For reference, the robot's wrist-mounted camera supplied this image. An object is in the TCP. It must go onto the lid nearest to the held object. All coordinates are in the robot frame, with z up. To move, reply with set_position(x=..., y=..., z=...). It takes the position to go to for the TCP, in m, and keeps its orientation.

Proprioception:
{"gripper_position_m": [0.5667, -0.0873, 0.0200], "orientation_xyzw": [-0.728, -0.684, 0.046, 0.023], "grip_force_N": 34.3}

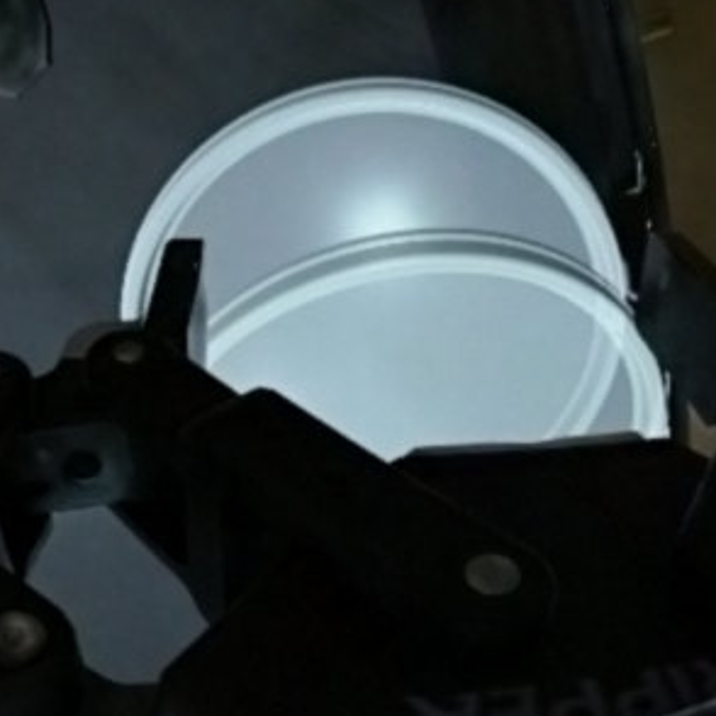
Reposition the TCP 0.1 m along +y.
set_position(x=0.5667, y=0.0127, z=0.0200)
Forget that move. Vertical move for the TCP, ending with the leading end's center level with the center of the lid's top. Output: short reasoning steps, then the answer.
Now at [0.5667, -0.0873, 0.0200]
Move by [0.0000, 0.0000, -0.0114]
x: 0.5667 + 0.0000 = 0.5667
y: -0.0873 + 0.0000 = -0.0873
z: 0.0200 - 0.0114 = 0.0086
=> set_position(x=0.5667, y=-0.0873, z=0.0086)
